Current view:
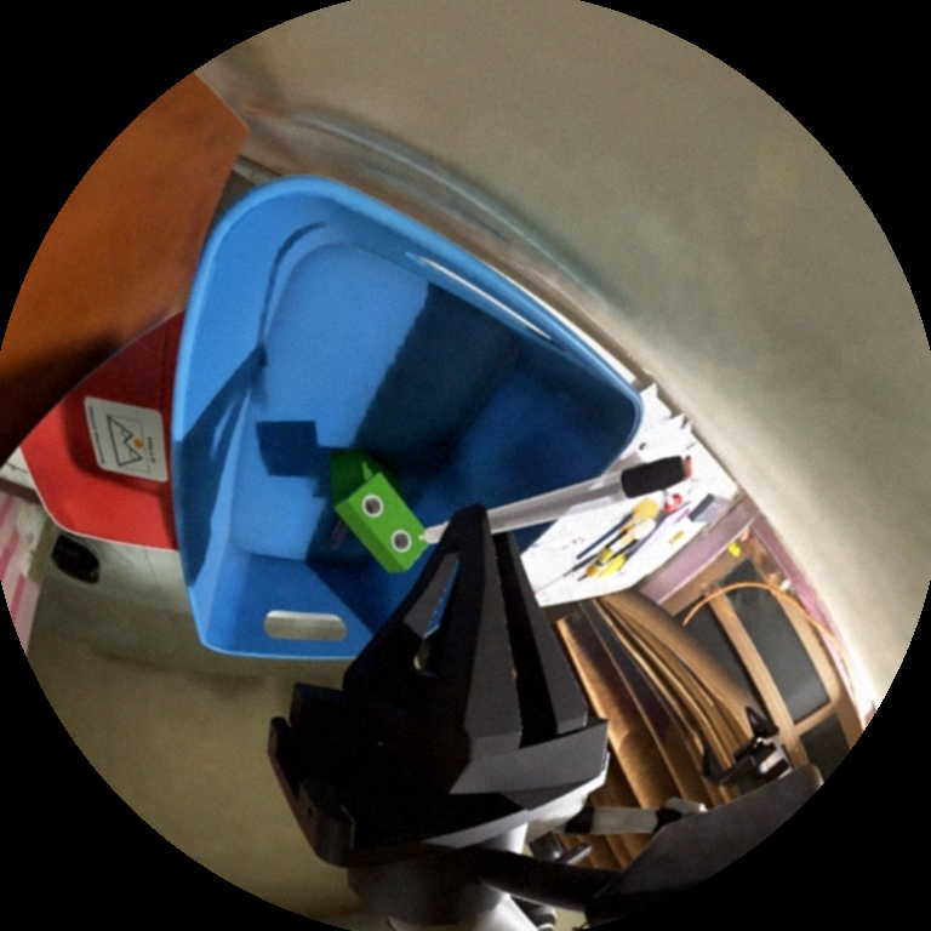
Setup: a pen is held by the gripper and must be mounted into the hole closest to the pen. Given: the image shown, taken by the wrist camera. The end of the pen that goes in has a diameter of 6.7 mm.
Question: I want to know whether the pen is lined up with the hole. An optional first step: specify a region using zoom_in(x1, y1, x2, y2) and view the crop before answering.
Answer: zoom_in(330, 500, 460, 630)
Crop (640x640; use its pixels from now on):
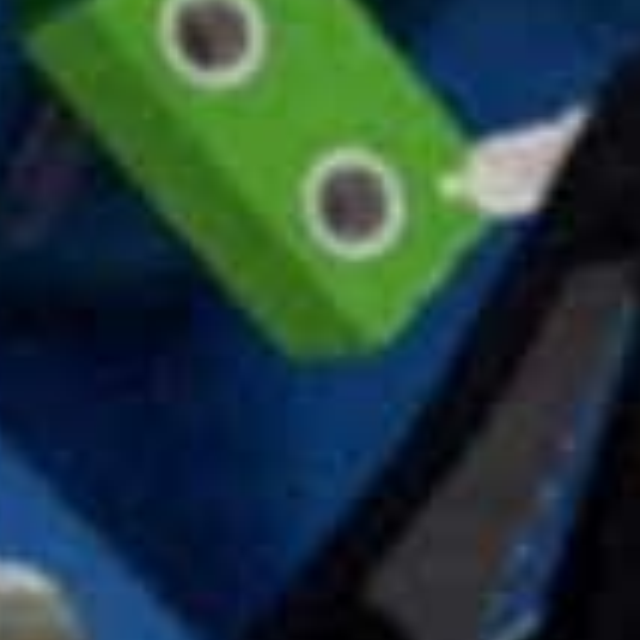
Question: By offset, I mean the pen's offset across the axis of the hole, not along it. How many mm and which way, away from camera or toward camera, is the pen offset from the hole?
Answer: 2.4 mm toward the camera.
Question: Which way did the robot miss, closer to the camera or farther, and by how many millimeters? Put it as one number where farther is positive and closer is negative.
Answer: -2.4 mm
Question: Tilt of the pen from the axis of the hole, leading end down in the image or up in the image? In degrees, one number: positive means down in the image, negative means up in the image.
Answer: -1
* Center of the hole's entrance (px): (353, 203)
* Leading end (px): (445, 188)
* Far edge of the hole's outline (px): (389, 195)
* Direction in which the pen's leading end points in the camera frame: [-0.63, 0.29, 0.72]
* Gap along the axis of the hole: 0.0211 m
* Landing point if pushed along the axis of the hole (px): (335, 212)
